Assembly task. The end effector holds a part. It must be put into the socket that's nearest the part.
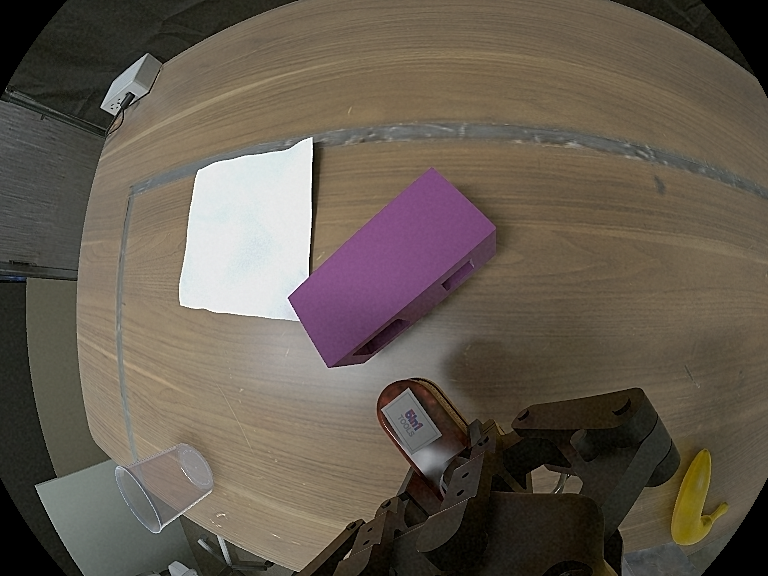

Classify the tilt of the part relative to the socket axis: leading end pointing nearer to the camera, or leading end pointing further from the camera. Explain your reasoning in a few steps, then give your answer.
If it were straight, the part would be seen about 85° from end-on
It's seen about 82° from end-on
Its rear end leans 85 - 82 = 3° nearer to the camera, so its leading end points further from the camera
Answer: Further
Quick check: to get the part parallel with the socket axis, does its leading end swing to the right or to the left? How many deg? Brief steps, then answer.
Leading end at (394, 384)
50 mm back along its center line: (452, 455)
If it were straight, that would be at (448, 457)
The difference has a component of 5.1 px to the right
At about 1.91 px/mm, that's 5.1 / 1.91 = 2.7 mm
Its rear end leans asin(2.7 / 50) = 3° that way, so its leading end points to the left
Answer: 3 degrees right
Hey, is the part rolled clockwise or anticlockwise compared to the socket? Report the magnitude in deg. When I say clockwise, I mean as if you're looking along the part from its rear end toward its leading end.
2 degrees clockwise
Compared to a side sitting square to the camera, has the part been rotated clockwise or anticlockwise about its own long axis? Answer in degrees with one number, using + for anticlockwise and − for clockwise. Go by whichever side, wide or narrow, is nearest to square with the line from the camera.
18
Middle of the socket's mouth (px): (383, 338)
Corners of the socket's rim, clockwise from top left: (350, 356), (397, 318), (412, 321), (371, 354)
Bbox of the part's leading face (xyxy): [375, 375, 410, 394]
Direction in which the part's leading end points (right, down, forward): [-0.60, -0.69, 0.41]
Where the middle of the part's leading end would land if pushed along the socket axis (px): (366, 344)
